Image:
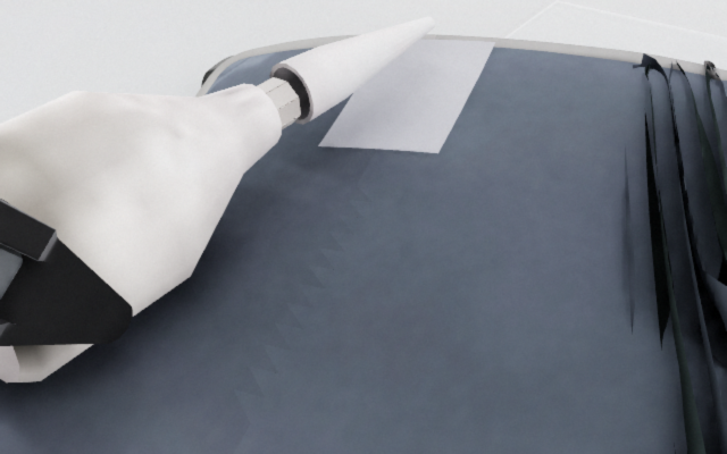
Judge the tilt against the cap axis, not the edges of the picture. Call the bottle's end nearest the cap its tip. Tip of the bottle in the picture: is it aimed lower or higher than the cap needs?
higher
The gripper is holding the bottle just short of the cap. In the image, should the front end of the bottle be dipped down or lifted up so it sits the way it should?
down
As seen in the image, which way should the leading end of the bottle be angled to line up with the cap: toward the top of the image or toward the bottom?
bottom
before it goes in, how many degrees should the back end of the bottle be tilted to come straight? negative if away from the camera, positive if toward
-6°
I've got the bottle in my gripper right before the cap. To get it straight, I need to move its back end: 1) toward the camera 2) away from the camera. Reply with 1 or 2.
2
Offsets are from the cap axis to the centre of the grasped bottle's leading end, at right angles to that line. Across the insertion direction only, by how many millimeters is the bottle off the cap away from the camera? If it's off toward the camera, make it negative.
+2.2 mm
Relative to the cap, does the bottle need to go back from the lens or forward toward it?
Forward toward the lens, 2.2 mm.
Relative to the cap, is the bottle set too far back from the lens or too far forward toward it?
Too far back from the lens, 2.2 mm.
